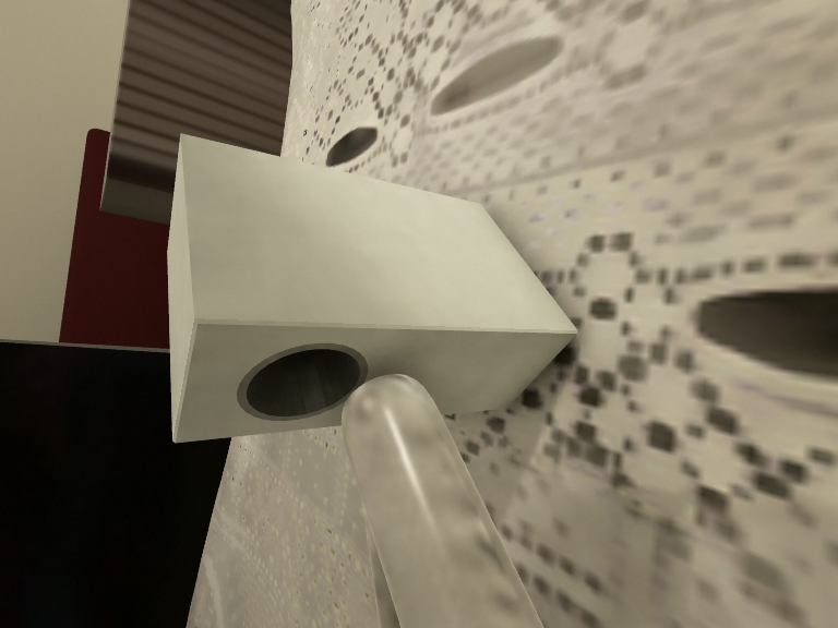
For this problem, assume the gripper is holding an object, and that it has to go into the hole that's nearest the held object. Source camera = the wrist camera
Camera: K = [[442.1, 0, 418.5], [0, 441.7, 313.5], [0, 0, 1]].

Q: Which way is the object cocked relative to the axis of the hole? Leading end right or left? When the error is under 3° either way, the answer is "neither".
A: neither
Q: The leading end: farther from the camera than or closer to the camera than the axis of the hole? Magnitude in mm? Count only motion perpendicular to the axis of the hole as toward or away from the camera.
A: 4 mm farther
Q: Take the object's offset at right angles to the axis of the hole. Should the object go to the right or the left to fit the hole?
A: It should go to the left.
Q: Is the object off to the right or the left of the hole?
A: It's off to the right.
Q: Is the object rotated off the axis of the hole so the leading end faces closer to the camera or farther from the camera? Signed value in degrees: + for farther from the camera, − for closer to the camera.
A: -1
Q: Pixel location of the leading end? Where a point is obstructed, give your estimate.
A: (378, 392)
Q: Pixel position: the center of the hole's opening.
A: (305, 385)
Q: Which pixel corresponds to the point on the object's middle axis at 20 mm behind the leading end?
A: (423, 506)
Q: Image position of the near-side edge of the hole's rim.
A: (292, 353)
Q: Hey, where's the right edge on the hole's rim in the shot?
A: (359, 367)
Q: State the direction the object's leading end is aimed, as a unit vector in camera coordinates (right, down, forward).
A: [-0.38, -0.73, 0.57]
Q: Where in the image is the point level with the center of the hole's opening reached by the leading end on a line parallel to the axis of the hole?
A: (372, 376)
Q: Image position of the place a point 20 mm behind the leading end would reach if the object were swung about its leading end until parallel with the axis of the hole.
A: (420, 507)
